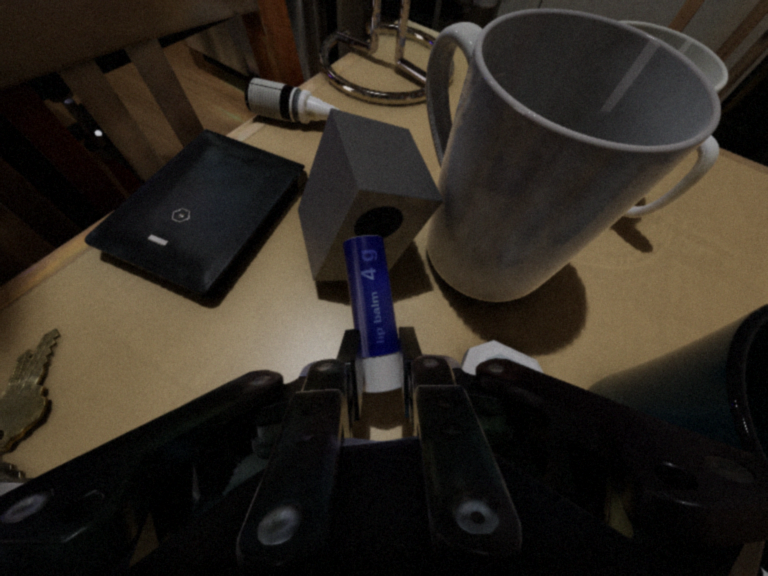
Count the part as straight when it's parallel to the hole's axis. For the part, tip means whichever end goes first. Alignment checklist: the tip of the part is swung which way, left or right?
right

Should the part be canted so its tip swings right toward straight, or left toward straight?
Left

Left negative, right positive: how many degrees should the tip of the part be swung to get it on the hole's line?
-9.9°

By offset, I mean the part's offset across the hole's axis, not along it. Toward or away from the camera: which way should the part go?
Away from the camera

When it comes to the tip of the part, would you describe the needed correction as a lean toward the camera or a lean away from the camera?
Away

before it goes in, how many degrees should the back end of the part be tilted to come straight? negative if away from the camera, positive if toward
+19.5°

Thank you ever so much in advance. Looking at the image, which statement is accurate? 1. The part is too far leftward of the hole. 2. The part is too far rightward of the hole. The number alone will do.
1

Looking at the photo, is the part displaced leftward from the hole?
Yes
